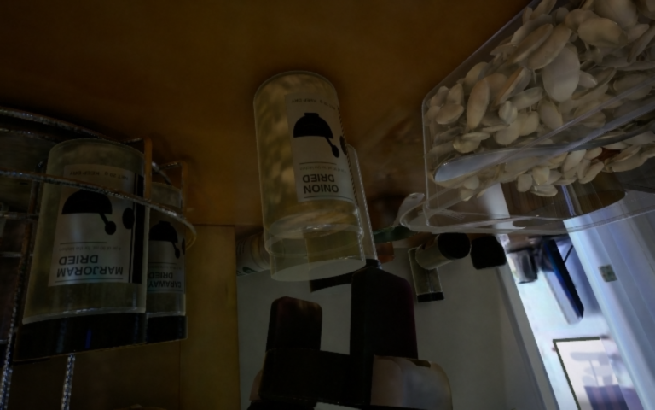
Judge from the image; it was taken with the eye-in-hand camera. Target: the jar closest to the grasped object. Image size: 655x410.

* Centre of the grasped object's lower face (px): (330, 363)
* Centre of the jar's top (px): (319, 271)
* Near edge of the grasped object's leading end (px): (334, 351)
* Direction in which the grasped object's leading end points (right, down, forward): [0.14, -0.82, 0.55]
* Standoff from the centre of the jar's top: 33.5 mm
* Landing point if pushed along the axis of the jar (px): (317, 265)

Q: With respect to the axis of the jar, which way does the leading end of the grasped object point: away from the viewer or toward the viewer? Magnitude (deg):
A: Away, 13.1 degrees

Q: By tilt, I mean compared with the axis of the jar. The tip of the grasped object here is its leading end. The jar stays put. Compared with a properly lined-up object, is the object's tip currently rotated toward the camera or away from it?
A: The tip is rotated 13.1° away from the camera.

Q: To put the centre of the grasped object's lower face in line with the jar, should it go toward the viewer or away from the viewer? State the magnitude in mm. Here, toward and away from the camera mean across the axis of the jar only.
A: Unclear from this view: somewhere between 12.0 mm away and 22.0 mm away. I'd look again from closer, or from another side.

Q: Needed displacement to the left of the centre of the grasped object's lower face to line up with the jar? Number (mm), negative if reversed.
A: -0.2

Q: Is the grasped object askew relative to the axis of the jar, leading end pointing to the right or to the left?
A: Right

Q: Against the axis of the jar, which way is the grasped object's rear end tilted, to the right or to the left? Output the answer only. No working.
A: Left
